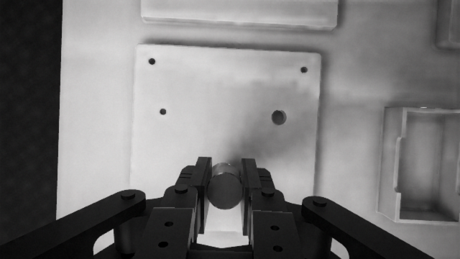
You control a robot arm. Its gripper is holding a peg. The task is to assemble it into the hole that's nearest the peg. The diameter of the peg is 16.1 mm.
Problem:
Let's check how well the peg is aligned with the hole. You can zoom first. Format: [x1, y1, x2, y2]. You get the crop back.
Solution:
[160, 140, 260, 240]
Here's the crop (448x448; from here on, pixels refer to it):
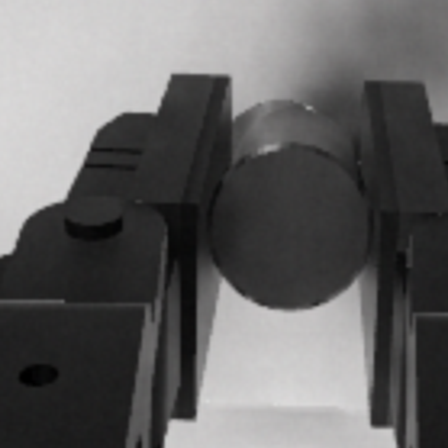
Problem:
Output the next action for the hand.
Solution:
Tilt the peg's rear end 4.6° down in the image, pivoting on its leading end. Move the peg 2.0 mm left. Then push it straight in.
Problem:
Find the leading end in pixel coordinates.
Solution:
(295, 168)
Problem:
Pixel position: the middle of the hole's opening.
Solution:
(280, 164)
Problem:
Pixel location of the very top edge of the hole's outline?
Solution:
(280, 100)
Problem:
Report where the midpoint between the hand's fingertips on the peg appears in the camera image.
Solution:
(293, 181)
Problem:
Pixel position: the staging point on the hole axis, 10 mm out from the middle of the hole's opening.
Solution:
(278, 180)
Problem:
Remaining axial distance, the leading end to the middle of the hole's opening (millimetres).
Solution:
Unclear from nearly end-on: probably 0 to 15 mm. A side view would settle it.
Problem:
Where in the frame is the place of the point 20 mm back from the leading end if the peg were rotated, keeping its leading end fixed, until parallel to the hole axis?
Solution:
(294, 201)
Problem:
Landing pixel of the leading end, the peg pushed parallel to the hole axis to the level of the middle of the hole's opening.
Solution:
(295, 163)
